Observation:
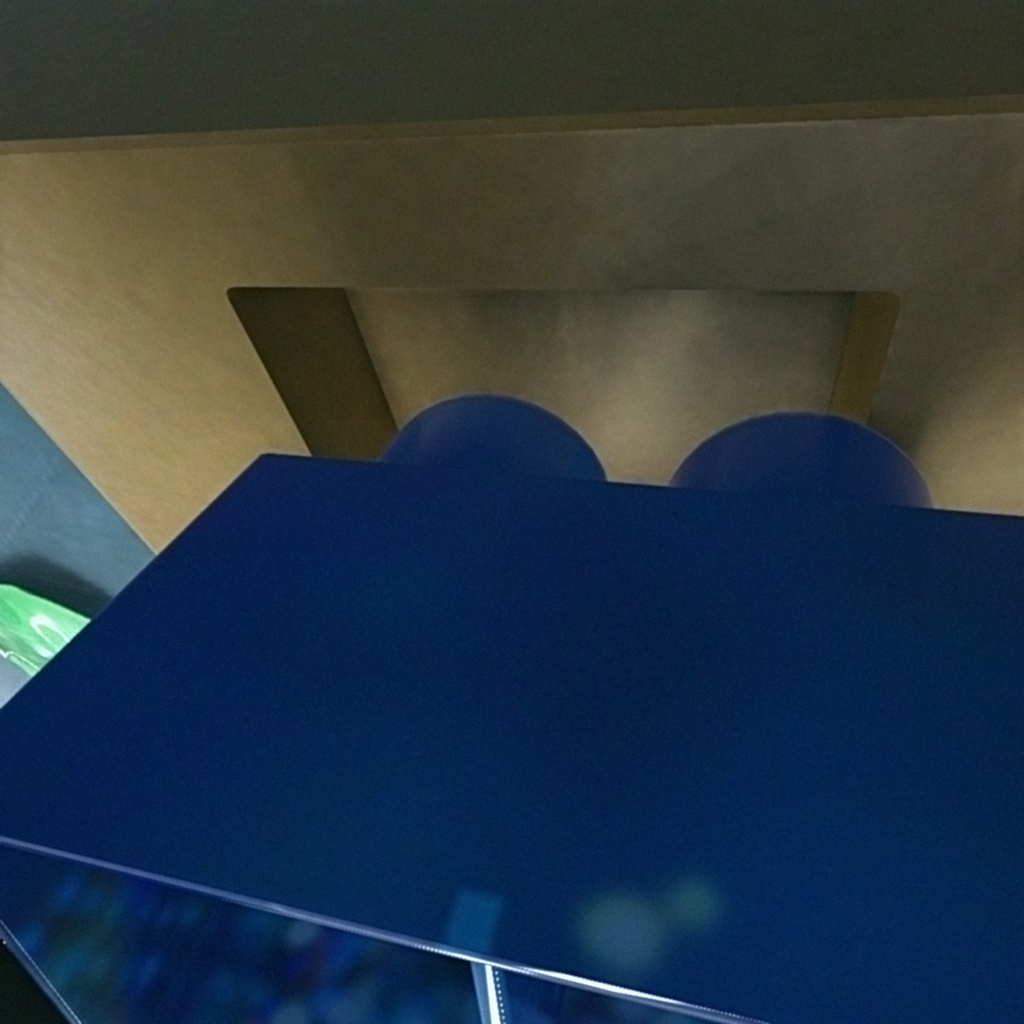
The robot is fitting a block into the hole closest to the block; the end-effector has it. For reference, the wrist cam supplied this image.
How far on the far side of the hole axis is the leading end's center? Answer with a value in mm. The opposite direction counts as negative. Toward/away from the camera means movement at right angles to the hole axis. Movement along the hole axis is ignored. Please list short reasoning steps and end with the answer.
Leading end at (637, 608), hole at (562, 501)
Gap along the axis ≈ 11.6 mm
Pushed straight in, it lands at (647, 531)
Its miss has a component of 15.7 px to the far side
Scale that way ≈ 4.47 px/mm
Offset = 15.7 / 4.47 = 3.5 mm
Answer: 3.5
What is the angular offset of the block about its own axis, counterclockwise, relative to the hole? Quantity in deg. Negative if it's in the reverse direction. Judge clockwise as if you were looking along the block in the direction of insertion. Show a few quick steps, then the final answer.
Across its leading end, its midline runs from (419, 581) to (889, 639)
Matched to the hole, that would run from (419, 582) to (889, 638)
So it's rolled about 0°
Answer: 0
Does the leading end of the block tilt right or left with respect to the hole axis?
Right
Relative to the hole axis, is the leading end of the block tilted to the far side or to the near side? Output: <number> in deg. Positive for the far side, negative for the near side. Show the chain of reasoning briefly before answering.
If it were straight, the block would be seen about 60° from end-on
It's seen about 41° from end-on
Its rear end leans 60 - 41 = 19° to the near side, so its leading end points to the far side
Answer: 19
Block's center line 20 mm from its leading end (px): (610, 734)
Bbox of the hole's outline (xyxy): [221, 286, 905, 651]
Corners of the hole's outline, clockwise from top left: (221, 286), (905, 291), (800, 651), (391, 606)
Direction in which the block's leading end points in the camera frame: [0.26, -0.56, 0.79]
